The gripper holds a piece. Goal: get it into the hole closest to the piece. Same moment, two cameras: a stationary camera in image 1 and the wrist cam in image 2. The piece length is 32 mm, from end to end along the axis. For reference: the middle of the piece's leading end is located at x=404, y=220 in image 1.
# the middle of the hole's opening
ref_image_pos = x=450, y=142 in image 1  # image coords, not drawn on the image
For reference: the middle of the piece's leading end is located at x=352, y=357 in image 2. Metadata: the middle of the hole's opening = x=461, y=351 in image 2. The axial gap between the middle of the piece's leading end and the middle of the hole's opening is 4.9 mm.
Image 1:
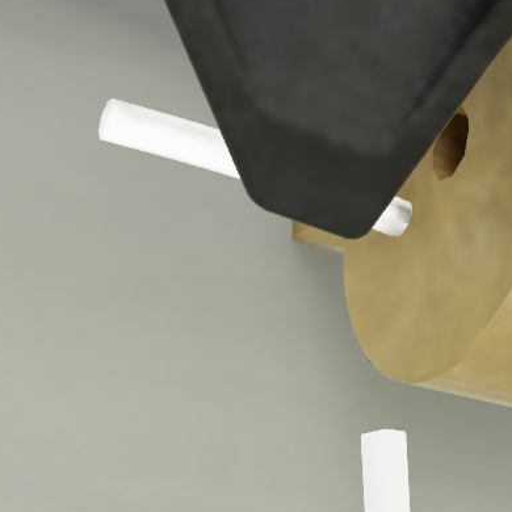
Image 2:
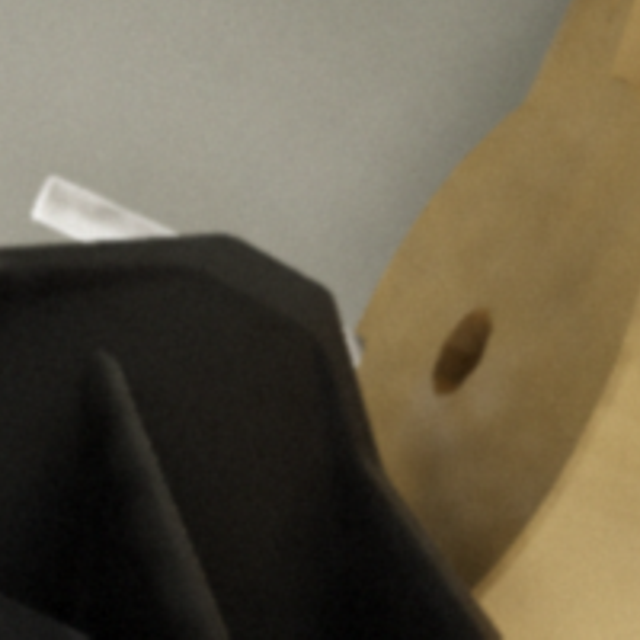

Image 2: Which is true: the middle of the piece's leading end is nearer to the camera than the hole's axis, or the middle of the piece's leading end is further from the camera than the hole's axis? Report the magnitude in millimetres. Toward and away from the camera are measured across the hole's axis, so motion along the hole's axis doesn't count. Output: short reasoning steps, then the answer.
Image 2: leading end at x=352, y=357, hole at x=461, y=351
Image 1: leading end at x=404, y=220, hole at x=450, y=142
Let g be the gap along the axis, d the offset away from image 2's camera, and s the offset downward in image 2
s ≈ 4.7 mm
In image 2 it looks 8.2 mm out along the axis: 0.92 g + 0.39 d - 0.01 s = 8.2
In image 1 it looks 9.1 mm across the axis (down is positive): 1.0 d - 0.1 s = 9.1
Solving: g = 4.9 mm, d = 9.6 mm
So: further, 9.6 mm

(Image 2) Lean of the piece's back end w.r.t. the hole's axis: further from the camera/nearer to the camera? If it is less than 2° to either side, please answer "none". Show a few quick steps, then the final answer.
If it were straight, the piece would be seen about 70° from end-on
It's seen about 67° from end-on
Its back end leans 70 - 67 = 3° nearer to the camera, so its leading end points further from the camera
So: nearer

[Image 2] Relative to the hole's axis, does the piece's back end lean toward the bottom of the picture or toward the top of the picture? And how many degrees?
up, 1°
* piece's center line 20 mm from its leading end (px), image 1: x=222, y=158
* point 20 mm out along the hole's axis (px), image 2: x=256, y=246
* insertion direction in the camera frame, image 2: [0.87, 0.46, 0.19]
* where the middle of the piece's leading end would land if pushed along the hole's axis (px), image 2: x=399, y=381
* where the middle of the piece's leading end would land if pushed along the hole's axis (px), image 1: x=445, y=231
